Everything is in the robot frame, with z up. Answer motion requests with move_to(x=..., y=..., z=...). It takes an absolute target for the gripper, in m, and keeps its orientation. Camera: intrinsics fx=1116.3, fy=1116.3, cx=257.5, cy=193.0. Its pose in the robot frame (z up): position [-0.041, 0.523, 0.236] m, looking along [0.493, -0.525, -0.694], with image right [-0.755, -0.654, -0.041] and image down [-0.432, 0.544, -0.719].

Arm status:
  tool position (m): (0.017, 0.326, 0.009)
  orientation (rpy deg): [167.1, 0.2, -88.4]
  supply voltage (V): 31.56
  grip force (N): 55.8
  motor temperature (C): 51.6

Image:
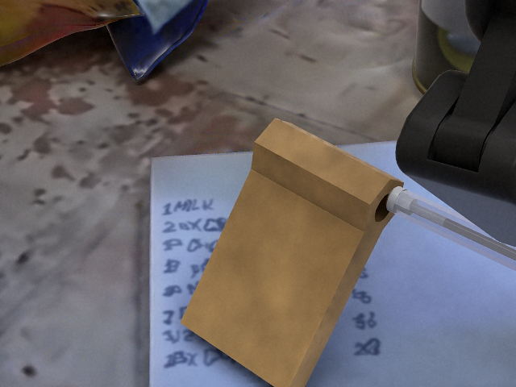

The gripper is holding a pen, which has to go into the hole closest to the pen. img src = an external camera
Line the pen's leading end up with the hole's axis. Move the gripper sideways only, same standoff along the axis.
move_to(x=0.017, y=0.329, z=0.007)
